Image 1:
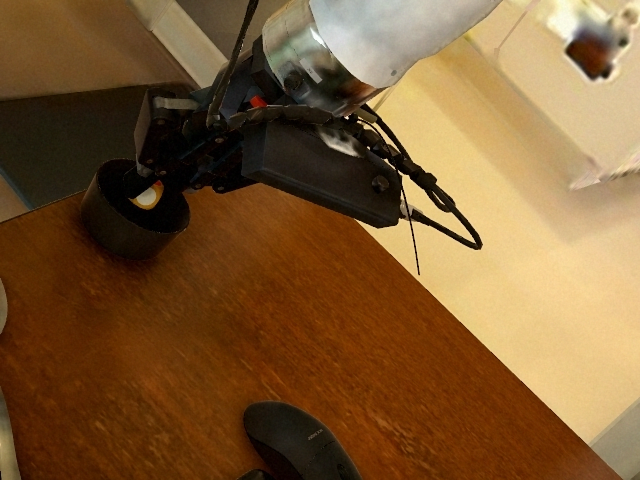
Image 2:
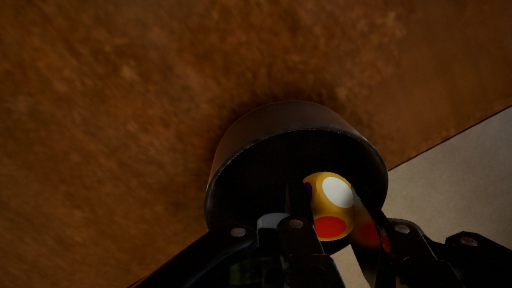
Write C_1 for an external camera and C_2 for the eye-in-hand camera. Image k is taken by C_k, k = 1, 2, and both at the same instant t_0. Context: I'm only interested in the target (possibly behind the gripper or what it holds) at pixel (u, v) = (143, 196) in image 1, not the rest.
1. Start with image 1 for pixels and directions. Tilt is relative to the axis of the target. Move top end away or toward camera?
toward
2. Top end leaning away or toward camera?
away
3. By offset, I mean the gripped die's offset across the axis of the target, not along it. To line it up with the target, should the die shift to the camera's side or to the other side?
the other side
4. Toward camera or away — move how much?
15.0 mm away from the camera.
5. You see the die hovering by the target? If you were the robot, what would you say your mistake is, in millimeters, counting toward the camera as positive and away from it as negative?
+15.0 mm
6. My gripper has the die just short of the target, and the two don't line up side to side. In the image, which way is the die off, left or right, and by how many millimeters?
Left, 0.9 mm
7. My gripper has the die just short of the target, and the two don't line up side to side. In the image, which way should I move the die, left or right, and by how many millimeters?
Right, 0.9 mm
